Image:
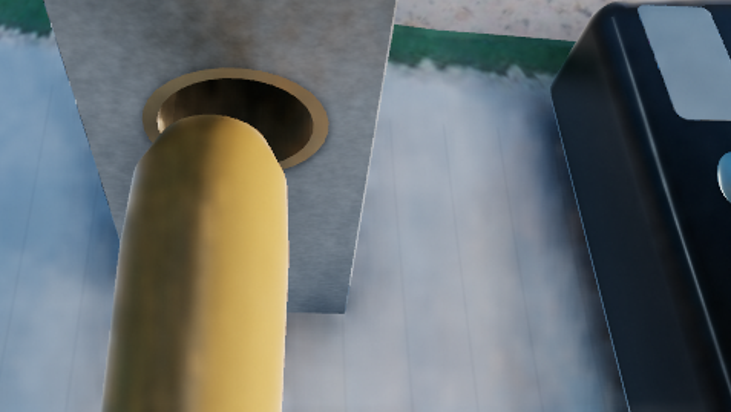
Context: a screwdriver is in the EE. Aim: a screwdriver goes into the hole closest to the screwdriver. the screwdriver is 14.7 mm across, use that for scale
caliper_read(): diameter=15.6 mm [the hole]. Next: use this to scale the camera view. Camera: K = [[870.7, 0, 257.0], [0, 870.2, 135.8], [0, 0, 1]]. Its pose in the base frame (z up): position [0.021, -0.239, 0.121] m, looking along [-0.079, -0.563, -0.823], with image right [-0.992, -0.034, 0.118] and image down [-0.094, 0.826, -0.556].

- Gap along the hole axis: 0.3 cm
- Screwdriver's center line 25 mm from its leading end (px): (193, 386)
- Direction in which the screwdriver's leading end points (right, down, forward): [0.03, -0.74, 0.68]
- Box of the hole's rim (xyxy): [157, 78, 312, 167]
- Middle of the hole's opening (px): (235, 126)

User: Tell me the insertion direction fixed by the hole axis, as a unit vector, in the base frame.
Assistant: [0.00, -1.00, 0.00]
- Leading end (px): (213, 146)

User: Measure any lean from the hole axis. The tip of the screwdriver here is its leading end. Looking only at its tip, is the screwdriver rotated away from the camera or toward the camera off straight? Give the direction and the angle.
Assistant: Away from the camera, 8°

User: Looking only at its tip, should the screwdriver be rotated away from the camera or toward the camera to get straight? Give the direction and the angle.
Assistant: Toward the camera, 8°

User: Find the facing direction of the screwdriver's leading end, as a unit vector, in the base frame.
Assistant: [-0.01, -0.99, -0.14]

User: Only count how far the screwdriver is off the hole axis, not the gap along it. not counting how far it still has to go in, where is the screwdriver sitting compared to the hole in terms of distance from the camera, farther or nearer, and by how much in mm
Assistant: nearer, 1 mm

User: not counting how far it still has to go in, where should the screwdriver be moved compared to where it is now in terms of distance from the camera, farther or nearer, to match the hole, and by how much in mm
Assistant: farther, 1 mm
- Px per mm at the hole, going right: 10.0

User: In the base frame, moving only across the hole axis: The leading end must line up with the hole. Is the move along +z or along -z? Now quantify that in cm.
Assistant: -z, 0.1 cm
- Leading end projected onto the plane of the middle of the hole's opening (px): (215, 120)
